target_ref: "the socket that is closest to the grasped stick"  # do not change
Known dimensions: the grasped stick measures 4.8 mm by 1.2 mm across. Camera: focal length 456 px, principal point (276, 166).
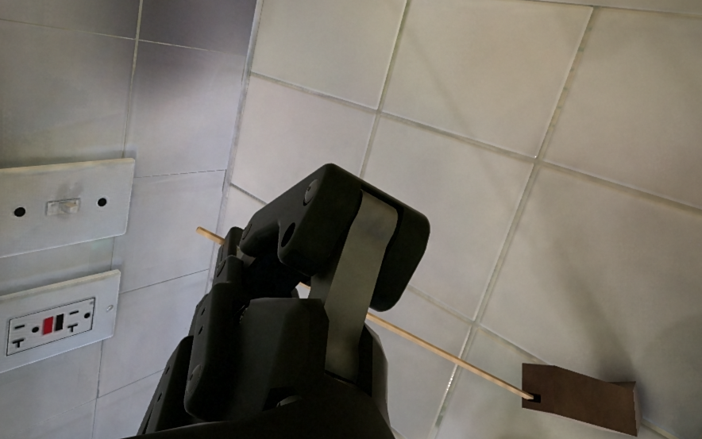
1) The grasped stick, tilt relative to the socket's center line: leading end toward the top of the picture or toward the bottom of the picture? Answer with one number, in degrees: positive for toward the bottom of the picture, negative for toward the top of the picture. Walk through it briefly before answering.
Leading end at (530, 397)
50 mm back along its center line: (447, 355)
If it were straight, that would be at (446, 373)
The difference has a component of 17.8 px toward the top of the picture
At about 2.33 px/mm, that's 17.8 / 2.33 = 7.6 mm
Its tail end leans asin(7.6 / 50) = 9° that way, so its leading end points toward the bottom of the picture
So: +9

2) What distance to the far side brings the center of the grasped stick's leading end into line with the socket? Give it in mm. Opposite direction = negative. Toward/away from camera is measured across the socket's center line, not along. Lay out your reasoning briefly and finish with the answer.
Leading end at (530, 397), socket at (534, 397)
Gap along the axis ≈ 2.5 mm
Pushed straight in, it lands at (534, 398)
Its miss has a component of 0.1 px to the near side
Scale that way ≈ 1.87 px/mm
Offset = 0.1 / 1.87 = 0.1 mm
So: +0.1

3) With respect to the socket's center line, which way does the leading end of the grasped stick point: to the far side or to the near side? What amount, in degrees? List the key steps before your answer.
Leading end at (530, 397)
50 mm back along its center line: (447, 355)
If it were straight, that would be at (446, 373)
The difference has a component of 2.5 px to the far side
At about 1.57 px/mm, that's 2.5 / 1.57 = 1.6 mm
Its tail end leans asin(1.6 / 50) = 2° that way, so its leading end points to the near side
So: near side, 2 deg

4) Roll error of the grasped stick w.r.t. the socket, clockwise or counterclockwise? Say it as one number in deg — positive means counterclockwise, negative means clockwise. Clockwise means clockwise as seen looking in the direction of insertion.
+8

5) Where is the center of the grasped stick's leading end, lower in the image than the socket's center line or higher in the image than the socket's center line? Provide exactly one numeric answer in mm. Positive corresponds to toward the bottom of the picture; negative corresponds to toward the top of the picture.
+0.5

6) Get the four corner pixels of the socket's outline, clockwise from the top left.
(527, 392), (540, 394), (540, 403), (527, 400)
